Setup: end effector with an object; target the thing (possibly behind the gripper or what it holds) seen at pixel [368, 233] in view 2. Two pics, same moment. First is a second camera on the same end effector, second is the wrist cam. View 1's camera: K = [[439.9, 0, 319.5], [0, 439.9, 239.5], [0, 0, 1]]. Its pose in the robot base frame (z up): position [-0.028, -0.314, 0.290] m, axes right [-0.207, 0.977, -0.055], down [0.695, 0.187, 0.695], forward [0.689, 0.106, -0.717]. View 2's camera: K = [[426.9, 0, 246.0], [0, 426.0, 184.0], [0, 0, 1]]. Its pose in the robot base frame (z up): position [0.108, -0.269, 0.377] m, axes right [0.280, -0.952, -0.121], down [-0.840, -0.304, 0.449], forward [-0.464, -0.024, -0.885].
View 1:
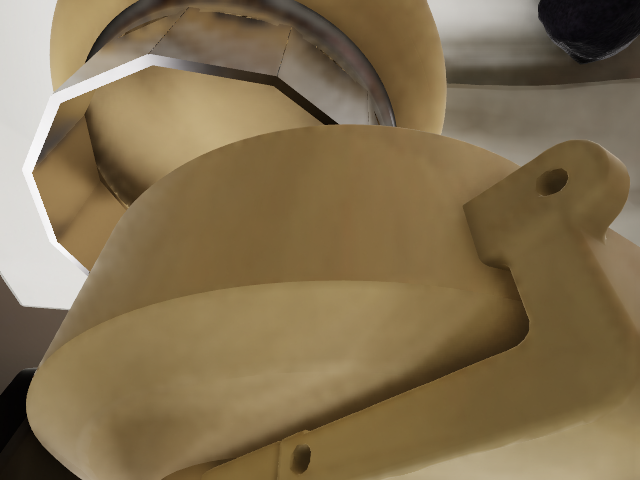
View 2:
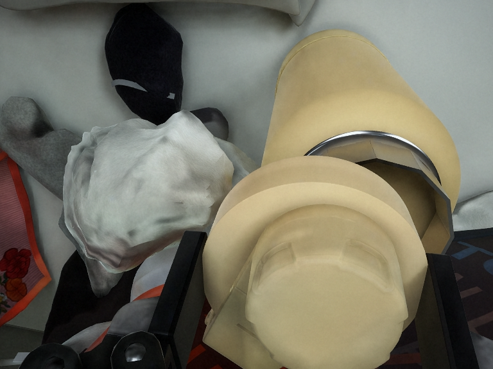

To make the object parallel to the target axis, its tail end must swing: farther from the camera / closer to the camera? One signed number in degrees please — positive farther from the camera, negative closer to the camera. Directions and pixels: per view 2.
0
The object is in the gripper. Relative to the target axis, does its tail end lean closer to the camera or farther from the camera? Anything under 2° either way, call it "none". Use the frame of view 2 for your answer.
none
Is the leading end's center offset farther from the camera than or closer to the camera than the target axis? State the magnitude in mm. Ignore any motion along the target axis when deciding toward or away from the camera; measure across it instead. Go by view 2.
8.7 mm closer
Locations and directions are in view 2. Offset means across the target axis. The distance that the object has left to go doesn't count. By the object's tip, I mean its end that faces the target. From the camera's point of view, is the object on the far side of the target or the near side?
The near side
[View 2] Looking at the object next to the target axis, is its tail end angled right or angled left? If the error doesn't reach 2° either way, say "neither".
neither
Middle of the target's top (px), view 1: [214, 235]
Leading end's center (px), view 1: [342, 330]
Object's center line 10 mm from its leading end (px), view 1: [341, 393]
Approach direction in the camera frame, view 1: [0.06, -0.69, 0.72]
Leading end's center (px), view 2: [310, 246]
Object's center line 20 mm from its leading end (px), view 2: [309, 283]
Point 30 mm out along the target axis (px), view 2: [380, 285]
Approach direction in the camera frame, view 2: [0.12, -0.45, 0.89]
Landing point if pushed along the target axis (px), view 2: [309, 220]
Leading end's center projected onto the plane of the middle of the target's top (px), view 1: [344, 250]
